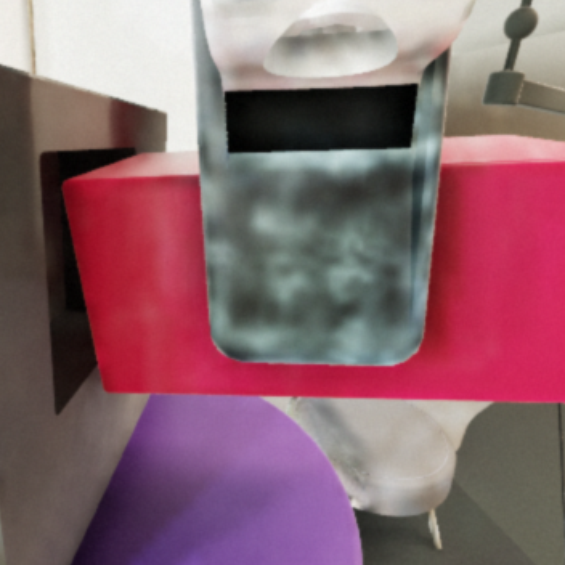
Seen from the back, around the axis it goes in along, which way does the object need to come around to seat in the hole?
Clockwise
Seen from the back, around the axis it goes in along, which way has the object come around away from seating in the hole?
Counterclockwise
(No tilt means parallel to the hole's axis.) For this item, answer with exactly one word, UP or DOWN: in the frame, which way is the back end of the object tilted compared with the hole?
UP
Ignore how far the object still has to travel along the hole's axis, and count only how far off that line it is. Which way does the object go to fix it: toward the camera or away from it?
Toward the camera, 1.9 mm.
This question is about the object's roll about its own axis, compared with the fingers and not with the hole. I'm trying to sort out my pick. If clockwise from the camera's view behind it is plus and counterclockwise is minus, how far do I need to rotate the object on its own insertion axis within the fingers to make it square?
6°
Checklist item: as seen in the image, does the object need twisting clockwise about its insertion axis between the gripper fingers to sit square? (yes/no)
Yes
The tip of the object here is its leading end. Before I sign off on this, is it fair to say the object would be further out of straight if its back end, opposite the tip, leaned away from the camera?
No
